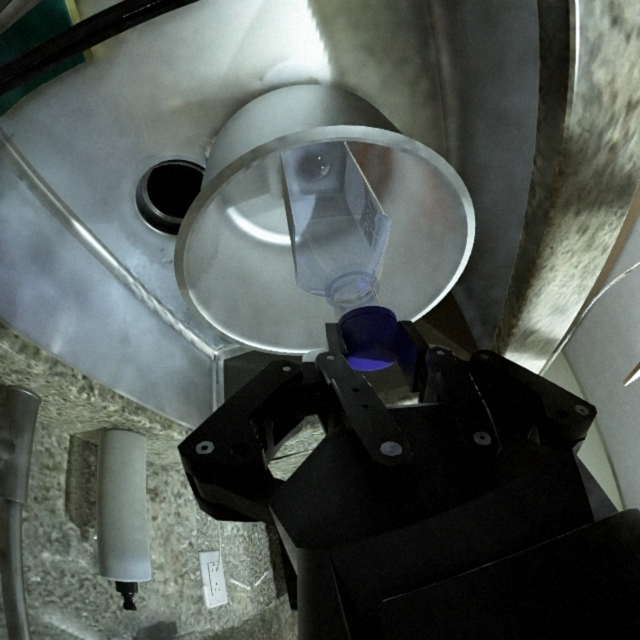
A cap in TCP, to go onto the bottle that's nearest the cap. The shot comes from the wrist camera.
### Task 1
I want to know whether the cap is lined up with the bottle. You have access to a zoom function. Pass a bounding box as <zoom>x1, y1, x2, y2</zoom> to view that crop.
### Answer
<zoom>310, 300, 410, 400</zoom>
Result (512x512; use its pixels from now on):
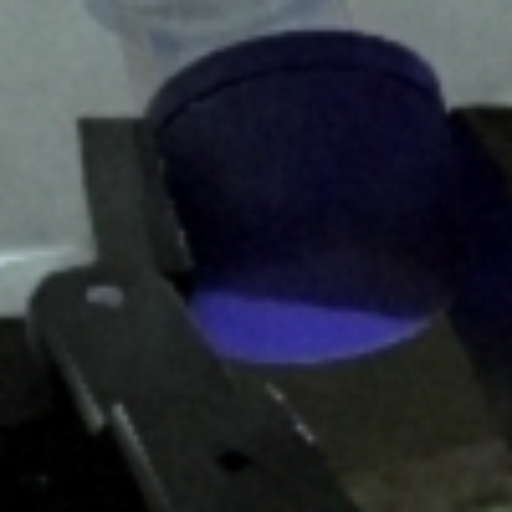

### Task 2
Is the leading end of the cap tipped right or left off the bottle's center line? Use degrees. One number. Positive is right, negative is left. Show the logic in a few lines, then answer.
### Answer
Leading end at (292, 118)
20 mm back along its center line: (317, 290)
If it were straight, that would be at (342, 283)
The difference has a component of 25.7 px left
At about 10.21 px/mm, that's 25.7 / 10.21 = 2.5 mm
Its rear end leans asin(2.5 / 20) = 7° that way, so its leading end points right
=> 7

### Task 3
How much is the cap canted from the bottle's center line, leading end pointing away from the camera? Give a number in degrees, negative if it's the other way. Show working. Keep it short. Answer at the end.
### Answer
If it were straight, the cap would be seen about 57° from end-on
It's seen about 58° from end-on
Its rear end leans 58 - 57 = 1° farther from the camera, so its leading end points closer to the camera
=> -1
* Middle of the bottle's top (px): (262, 103)
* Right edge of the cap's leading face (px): (441, 90)
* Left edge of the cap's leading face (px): (144, 146)
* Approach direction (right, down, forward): [-0.17, -0.80, 0.58]
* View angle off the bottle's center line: 57°
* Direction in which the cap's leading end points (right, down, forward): [-0.05, -0.83, 0.55]
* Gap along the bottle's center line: 2.7 mm
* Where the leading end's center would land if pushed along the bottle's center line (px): (286, 97)
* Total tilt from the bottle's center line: 7°
